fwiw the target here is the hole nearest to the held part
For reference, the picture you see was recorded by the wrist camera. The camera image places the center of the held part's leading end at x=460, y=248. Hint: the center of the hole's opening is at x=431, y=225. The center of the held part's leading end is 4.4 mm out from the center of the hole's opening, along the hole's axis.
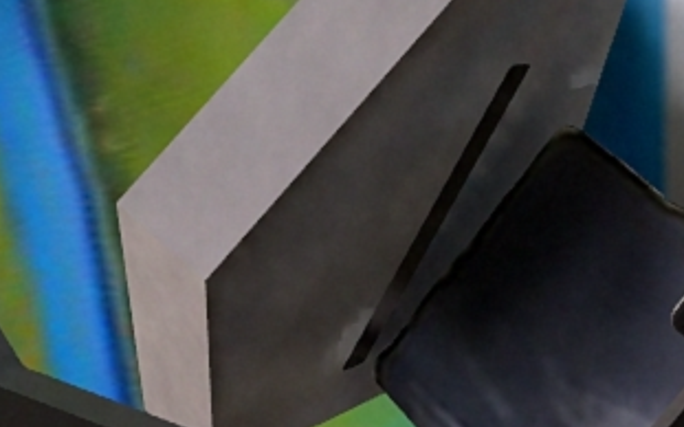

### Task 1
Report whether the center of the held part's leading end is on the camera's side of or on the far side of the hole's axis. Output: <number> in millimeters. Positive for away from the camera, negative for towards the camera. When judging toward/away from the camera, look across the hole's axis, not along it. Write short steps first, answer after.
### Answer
Leading end at x=460, y=248, hole at x=431, y=225
Gap along the axis ≈ 4.4 mm
Pushed straight in, it lands at x=438, y=231
Its miss has a component of 9.4 px away from the camera
Scale that way ≈ 2.3 px/mm
Offset = 9.4 / 2.3 = 4.1 mm
Answer: 4.1

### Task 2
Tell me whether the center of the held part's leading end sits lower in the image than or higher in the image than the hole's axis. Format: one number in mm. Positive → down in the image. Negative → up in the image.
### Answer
0.1

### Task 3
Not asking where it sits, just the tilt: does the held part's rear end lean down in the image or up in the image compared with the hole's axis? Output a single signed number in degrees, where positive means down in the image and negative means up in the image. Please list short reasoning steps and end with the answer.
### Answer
Leading end at x=460, y=248
30 mm back along its center line: x=605, y=379
If it were straight, that would be at x=611, y=369
The difference has a component of 12.0 px down in the image
At about 6.8 px/mm, that's 12.0 / 6.8 = 1.8 mm
Its rear end leans asin(1.8 / 30) = 3° that way, so its leading end points up in the image
Answer: 3

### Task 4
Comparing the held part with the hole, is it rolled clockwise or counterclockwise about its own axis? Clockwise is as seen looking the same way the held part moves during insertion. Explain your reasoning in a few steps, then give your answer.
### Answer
Across its leading end, its midline runs from x=367, y=369 to x=558, y=119
Matched to the hole, that would run from x=381, y=364 to x=548, y=119
So it's rolled about 9° clockwise
Answer: clockwise

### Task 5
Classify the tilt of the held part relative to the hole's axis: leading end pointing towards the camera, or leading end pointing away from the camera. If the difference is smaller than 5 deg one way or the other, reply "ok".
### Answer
ok

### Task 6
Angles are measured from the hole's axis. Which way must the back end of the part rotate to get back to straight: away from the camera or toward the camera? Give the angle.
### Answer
Toward the camera, 3°
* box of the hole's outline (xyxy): [340, 63, 532, 372]
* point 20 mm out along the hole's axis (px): x=532, y=305
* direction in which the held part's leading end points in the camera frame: [-0.73, -0.65, 0.21]
